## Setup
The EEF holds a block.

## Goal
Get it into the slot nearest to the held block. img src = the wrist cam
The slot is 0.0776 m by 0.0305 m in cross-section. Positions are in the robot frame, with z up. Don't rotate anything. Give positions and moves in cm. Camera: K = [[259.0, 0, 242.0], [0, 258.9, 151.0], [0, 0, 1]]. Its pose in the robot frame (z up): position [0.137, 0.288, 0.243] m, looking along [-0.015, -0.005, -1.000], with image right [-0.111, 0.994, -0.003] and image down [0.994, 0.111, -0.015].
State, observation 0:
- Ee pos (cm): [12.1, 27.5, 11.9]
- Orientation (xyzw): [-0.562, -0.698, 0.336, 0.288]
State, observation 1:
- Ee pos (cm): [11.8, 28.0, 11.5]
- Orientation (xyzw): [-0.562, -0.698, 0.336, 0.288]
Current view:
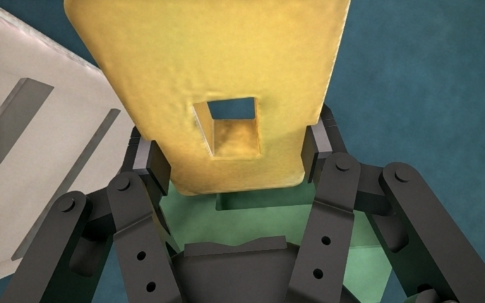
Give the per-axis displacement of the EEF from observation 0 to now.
[-0.3, 0.5, -0.4]
